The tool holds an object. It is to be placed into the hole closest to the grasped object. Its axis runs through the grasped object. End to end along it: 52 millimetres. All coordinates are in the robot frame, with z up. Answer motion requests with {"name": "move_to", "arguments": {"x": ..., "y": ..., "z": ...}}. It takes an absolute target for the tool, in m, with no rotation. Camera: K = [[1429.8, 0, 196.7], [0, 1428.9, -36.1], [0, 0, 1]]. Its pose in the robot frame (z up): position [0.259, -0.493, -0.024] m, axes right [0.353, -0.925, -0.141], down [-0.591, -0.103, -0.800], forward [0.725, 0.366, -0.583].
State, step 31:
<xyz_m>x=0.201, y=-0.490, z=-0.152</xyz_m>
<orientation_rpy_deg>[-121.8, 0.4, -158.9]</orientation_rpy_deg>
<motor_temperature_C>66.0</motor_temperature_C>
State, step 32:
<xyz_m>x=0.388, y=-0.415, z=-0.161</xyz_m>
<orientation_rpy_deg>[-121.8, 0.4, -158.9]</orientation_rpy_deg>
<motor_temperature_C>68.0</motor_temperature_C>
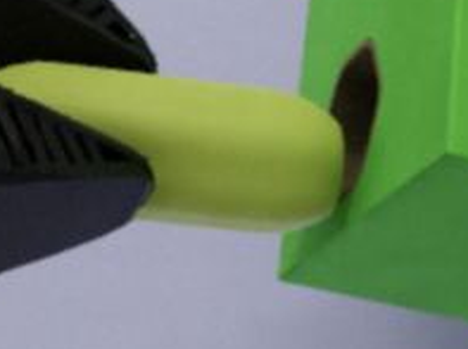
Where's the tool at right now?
x=0.388, y=-0.415, z=-0.161

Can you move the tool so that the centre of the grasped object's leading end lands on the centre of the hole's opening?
{"name": "move_to", "arguments": {"x": 0.396, "y": -0.415, "z": -0.159}}

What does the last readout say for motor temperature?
68.0 C
